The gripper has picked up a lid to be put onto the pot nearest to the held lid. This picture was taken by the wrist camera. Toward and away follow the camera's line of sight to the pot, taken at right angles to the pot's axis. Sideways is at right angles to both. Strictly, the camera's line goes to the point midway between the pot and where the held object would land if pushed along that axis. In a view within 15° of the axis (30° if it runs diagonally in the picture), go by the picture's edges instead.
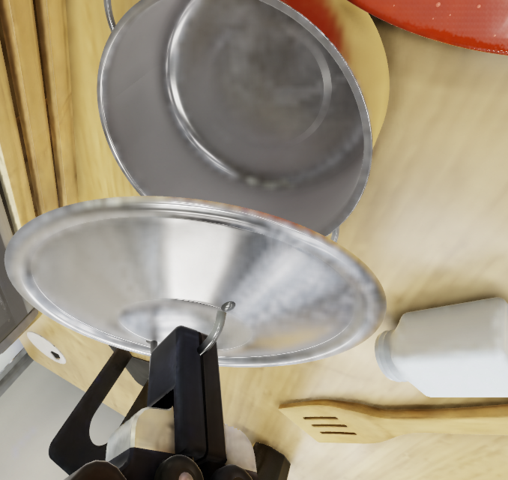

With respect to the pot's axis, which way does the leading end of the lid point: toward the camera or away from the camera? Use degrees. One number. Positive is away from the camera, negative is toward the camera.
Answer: -1.0
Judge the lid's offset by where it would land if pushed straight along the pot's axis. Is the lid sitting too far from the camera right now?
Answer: Yes
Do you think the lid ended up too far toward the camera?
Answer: No
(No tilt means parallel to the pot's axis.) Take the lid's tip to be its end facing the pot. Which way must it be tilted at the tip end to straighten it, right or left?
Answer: right
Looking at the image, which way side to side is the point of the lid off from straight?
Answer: Left
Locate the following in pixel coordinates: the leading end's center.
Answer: [187, 303]
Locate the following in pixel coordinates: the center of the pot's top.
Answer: [214, 147]
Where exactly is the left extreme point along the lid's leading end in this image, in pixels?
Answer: [9, 255]
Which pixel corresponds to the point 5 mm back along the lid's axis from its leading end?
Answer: [185, 317]
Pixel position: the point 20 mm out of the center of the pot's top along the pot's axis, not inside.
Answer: [191, 174]
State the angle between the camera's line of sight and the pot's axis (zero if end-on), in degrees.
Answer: 41.1
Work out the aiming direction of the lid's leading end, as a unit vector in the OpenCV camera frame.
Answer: [0.15, -0.84, 0.53]
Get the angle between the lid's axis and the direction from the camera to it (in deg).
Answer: 66.8
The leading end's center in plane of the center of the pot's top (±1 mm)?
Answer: no
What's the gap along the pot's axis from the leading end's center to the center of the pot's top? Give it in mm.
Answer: 62.3 mm
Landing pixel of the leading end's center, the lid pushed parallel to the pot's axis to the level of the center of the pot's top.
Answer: [255, 197]
